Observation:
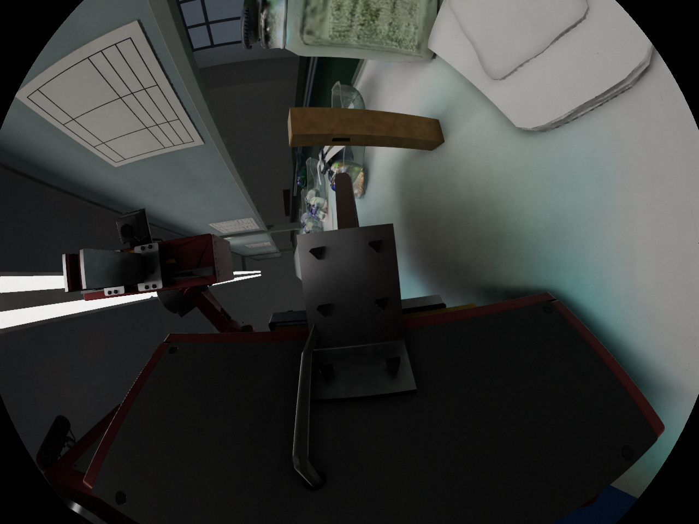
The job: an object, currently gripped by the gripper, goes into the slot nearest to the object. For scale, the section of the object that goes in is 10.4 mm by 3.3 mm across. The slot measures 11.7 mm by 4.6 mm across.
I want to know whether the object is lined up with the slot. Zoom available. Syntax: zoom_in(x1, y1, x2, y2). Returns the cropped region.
zoom_in(290, 130, 400, 240)
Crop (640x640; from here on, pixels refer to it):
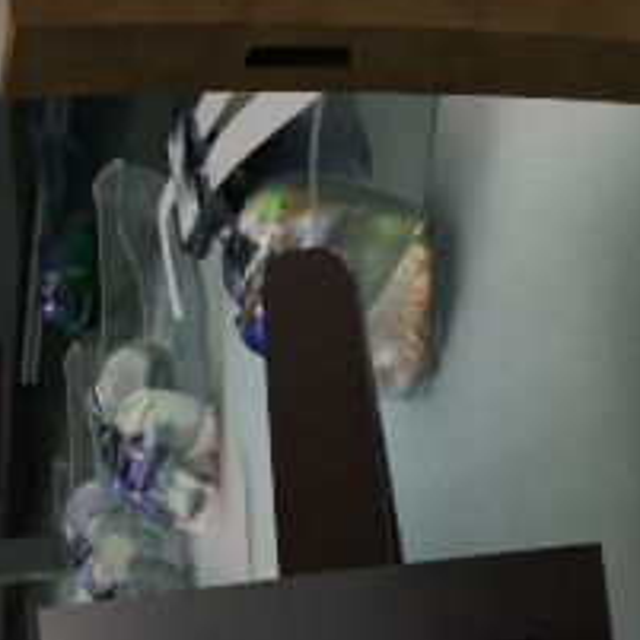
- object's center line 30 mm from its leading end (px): [340, 538]
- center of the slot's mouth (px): [303, 57]
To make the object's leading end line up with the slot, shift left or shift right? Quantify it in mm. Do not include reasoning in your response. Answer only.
right, 2 mm
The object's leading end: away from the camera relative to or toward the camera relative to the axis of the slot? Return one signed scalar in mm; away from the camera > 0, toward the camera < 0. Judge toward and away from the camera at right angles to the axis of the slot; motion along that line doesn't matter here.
8
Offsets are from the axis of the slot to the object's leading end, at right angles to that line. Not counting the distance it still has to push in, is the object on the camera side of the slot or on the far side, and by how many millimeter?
On the far side, 8 mm.
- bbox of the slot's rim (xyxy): [240, 45, 367, 68]
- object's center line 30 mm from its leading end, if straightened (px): [346, 537]
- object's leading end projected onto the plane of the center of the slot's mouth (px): [285, 95]
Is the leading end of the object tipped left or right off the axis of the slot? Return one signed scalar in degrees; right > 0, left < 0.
1
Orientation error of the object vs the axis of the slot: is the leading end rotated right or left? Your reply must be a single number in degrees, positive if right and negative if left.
1
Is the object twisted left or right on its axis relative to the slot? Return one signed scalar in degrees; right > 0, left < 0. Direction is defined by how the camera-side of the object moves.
-31
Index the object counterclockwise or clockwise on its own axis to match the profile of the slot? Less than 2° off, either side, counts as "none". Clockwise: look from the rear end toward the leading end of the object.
clockwise
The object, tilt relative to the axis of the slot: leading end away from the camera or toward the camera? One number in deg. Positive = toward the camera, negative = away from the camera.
17
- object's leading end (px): [307, 248]
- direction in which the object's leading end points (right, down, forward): [-0.11, -0.95, -0.29]
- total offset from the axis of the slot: 9 mm
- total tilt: 17°
